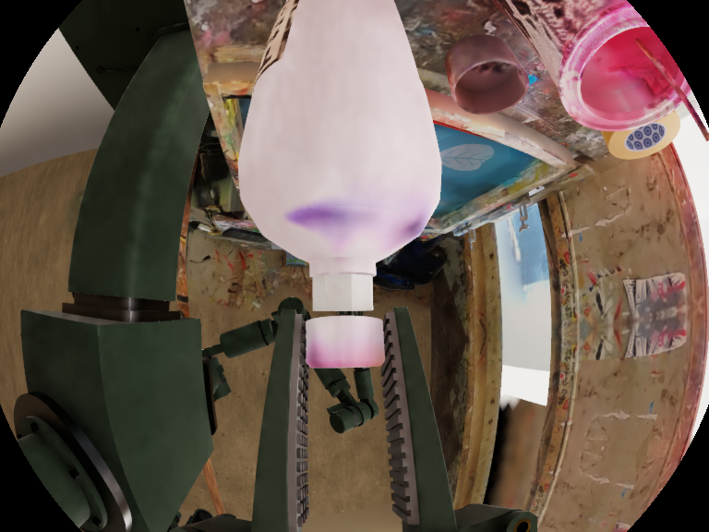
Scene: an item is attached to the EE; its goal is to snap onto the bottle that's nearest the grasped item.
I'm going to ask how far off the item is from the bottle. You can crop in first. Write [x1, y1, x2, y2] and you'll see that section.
[280, 270, 410, 400]
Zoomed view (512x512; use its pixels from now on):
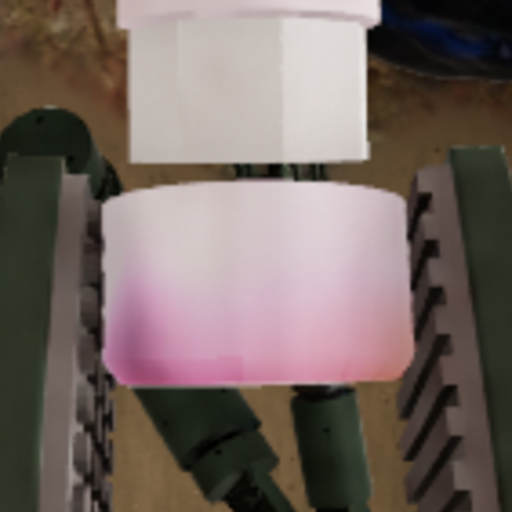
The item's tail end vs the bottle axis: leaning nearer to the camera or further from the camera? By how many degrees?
nearer, 14°
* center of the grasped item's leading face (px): (254, 210)
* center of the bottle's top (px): (251, 161)
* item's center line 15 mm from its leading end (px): (259, 374)
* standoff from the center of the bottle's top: 4.5 mm
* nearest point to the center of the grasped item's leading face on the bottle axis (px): (252, 209)
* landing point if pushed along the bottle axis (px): (254, 161)
